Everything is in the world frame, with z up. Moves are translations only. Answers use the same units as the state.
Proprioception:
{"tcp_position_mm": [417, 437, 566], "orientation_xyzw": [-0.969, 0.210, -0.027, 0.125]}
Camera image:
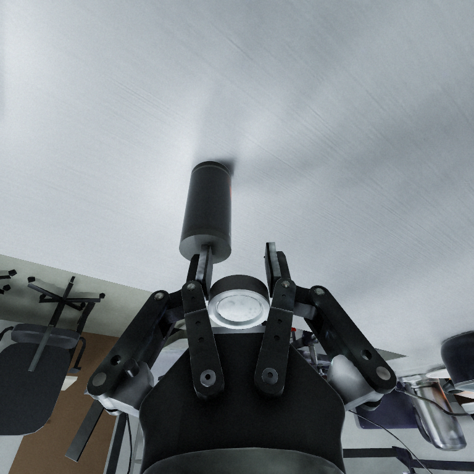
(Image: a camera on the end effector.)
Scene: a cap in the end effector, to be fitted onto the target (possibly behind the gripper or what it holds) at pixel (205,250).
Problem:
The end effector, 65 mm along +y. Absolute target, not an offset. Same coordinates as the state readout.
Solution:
[417, 502, 566]
